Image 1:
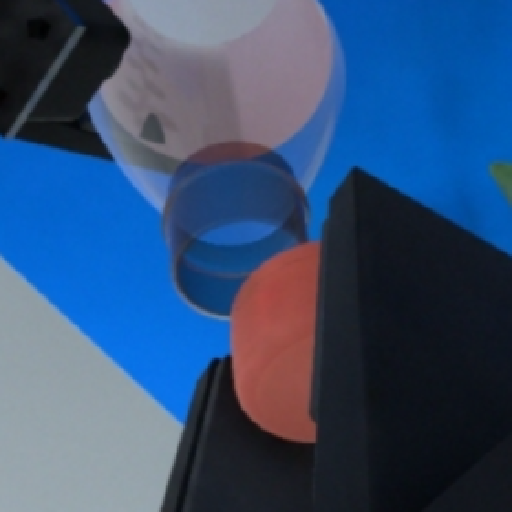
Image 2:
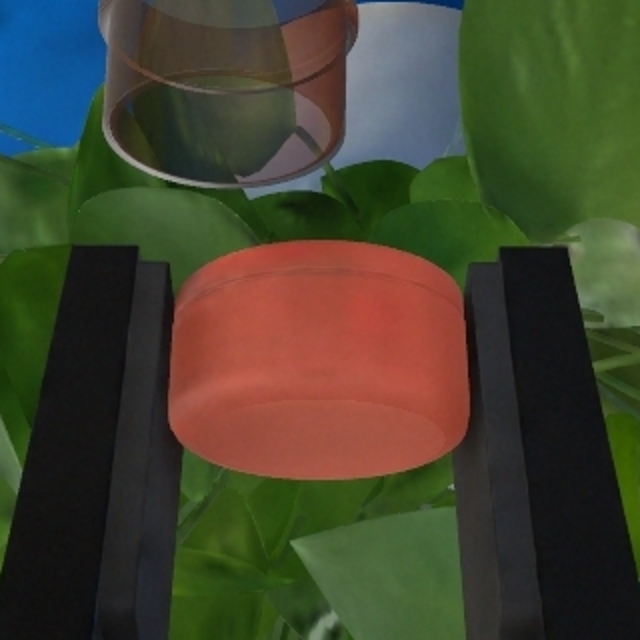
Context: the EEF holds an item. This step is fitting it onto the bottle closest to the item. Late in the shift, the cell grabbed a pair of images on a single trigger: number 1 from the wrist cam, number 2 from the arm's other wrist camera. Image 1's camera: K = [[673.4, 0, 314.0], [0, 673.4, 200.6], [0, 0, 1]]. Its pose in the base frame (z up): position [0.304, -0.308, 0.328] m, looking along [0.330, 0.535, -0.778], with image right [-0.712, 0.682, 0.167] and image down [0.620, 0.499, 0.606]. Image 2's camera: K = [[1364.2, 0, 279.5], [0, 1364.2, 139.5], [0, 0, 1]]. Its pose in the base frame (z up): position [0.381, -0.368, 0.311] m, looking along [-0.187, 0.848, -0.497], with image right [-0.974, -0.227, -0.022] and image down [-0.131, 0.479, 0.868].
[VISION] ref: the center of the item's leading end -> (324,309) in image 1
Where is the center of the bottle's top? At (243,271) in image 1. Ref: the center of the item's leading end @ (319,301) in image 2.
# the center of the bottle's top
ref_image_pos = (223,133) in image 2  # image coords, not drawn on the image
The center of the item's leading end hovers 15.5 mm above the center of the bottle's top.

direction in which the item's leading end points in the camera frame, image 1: [-0.16, -0.59, 0.79]
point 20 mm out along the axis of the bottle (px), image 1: (254,360)

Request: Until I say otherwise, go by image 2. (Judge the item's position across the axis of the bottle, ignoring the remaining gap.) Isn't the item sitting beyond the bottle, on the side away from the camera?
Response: Yes

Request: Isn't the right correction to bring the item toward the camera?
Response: Yes
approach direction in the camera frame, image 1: [-0.17, -0.61, 0.78]
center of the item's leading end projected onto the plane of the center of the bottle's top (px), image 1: (308,244)
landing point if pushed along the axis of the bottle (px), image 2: (320,168)
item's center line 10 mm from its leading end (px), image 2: (319,393)
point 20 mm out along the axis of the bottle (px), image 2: (215,311)
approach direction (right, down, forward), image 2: [0.02, -0.87, 0.50]

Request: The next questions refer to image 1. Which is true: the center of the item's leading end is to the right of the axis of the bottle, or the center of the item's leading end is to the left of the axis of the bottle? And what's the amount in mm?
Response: right, 12.1 mm
